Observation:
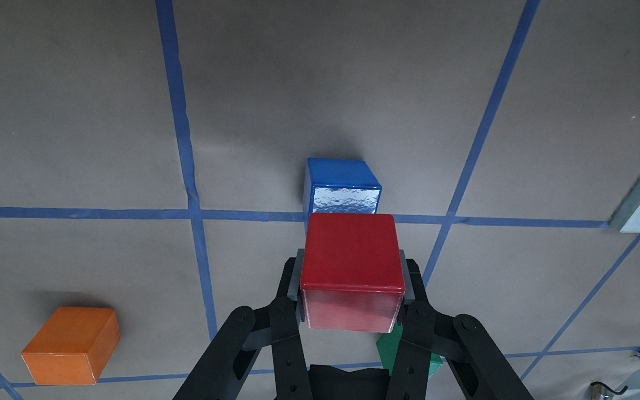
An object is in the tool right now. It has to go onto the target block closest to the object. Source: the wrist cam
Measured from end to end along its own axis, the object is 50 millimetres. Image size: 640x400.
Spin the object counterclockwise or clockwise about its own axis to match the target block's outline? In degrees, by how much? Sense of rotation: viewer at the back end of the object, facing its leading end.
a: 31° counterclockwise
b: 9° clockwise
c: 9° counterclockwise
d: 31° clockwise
b
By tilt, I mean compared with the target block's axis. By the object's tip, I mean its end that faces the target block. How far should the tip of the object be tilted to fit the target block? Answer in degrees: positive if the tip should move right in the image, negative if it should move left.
-14°
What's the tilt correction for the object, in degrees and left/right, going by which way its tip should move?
14° left
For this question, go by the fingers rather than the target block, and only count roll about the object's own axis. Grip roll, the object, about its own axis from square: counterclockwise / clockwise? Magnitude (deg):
3° clockwise
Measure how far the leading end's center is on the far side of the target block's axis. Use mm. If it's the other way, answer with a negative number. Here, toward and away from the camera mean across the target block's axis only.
1.9
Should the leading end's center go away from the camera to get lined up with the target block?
No
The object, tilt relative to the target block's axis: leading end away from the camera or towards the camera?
Towards
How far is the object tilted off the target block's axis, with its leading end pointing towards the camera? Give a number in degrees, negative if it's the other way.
10
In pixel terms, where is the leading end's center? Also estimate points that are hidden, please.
(349, 237)
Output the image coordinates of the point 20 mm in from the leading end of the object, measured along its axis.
(350, 263)
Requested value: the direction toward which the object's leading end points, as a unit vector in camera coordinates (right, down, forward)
[0.07, -0.68, 0.73]
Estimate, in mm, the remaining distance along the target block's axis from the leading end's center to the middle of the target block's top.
22.3 mm
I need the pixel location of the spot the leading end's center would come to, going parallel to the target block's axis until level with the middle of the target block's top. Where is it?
(343, 218)
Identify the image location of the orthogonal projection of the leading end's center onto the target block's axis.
(349, 235)
